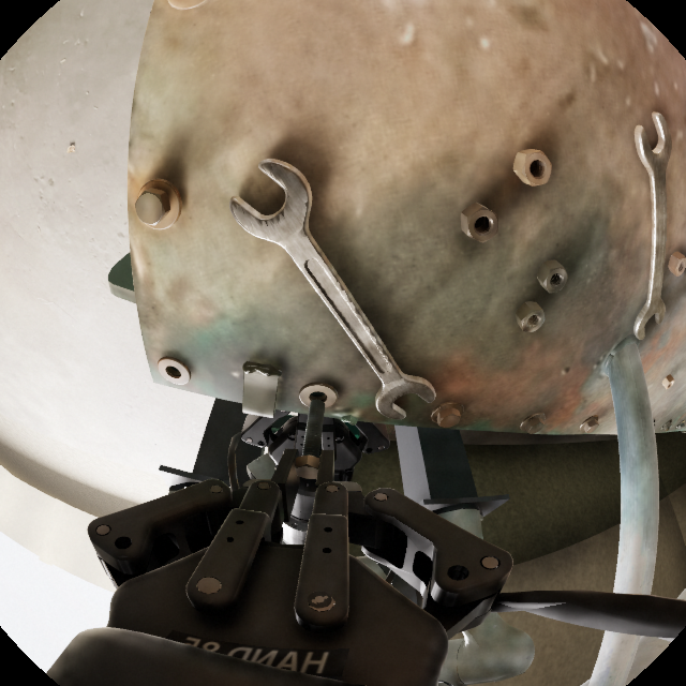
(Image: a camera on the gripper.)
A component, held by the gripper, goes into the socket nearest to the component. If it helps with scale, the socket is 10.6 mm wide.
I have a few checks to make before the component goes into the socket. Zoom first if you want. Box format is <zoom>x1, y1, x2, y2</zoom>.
<zoom>250, 350, 360, 460</zoom>
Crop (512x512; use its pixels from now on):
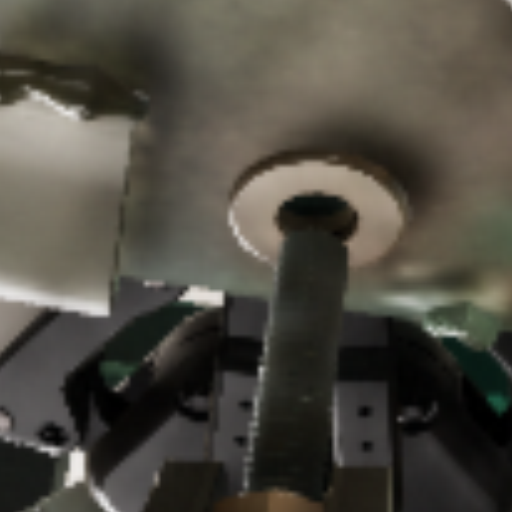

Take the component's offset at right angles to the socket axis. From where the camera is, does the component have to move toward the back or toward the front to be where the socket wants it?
back

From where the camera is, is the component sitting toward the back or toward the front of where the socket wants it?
front

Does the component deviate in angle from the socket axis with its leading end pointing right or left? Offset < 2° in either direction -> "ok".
Right

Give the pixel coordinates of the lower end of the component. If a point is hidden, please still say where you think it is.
(315, 248)

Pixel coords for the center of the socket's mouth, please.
(317, 220)

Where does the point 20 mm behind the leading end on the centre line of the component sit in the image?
(297, 376)

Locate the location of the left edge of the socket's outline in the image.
(274, 217)

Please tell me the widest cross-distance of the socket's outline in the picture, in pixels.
85

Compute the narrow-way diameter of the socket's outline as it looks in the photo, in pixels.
55

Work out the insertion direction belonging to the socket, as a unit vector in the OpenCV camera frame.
[-0.01, -0.63, 0.78]

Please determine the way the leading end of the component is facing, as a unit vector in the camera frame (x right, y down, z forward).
[0.05, -0.62, 0.78]

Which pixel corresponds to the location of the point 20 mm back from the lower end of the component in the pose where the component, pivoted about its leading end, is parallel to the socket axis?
(308, 377)

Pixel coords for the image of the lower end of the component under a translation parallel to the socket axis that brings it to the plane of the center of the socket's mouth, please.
(317, 212)
